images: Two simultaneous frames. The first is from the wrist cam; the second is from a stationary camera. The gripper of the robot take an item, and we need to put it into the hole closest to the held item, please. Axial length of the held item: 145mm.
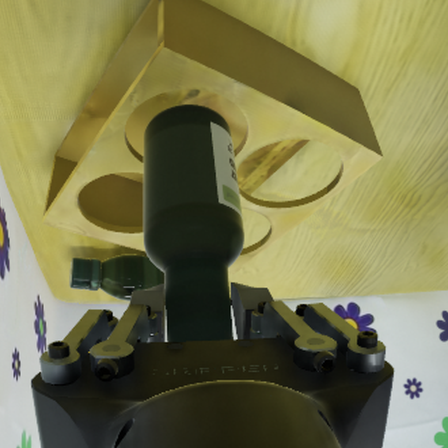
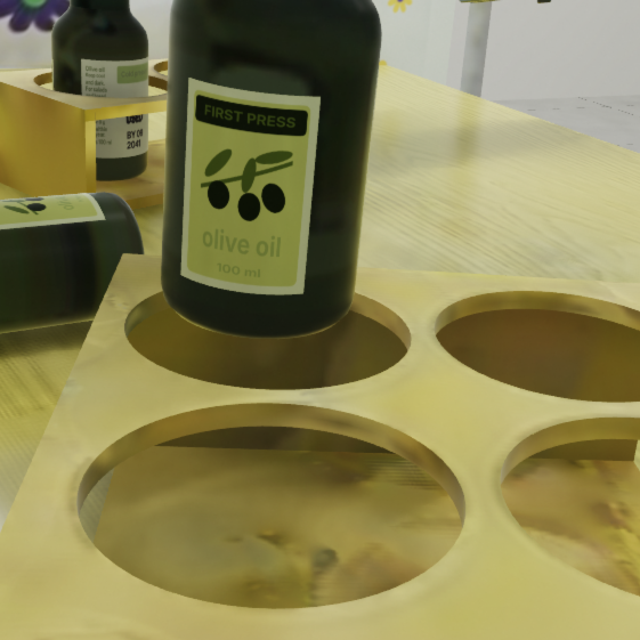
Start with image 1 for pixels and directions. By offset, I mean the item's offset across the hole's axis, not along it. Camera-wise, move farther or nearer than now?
Farther

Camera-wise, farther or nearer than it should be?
Nearer
